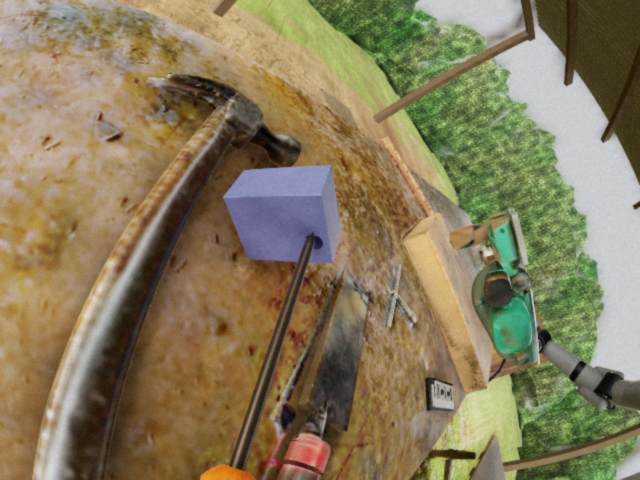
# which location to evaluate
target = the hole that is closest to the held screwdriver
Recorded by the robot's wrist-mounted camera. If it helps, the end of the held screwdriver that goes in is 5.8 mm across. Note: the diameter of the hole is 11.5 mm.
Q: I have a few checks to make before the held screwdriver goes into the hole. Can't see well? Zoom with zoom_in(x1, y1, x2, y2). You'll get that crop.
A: zoom_in(270, 180, 370, 280)
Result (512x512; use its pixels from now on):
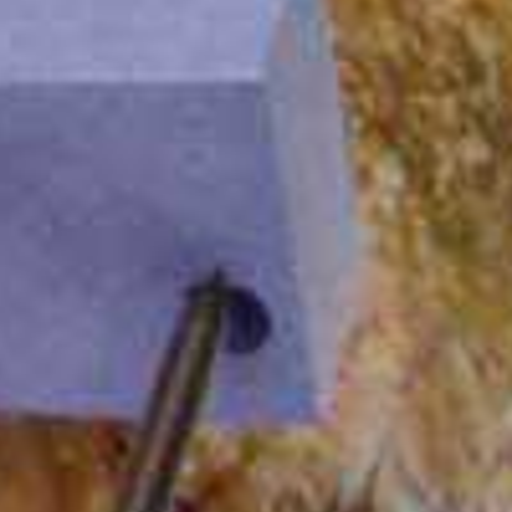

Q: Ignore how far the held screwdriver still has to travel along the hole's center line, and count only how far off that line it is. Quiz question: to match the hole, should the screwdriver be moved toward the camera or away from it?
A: Away from it
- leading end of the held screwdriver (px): (220, 271)
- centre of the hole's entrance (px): (223, 319)
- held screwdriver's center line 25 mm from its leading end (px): (166, 434)
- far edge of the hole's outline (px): (212, 352)
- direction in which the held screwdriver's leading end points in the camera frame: [0.20, -0.67, 0.72]
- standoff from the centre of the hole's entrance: 1 mm
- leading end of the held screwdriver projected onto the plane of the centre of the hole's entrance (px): (221, 266)
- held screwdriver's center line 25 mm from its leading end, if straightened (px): (165, 434)
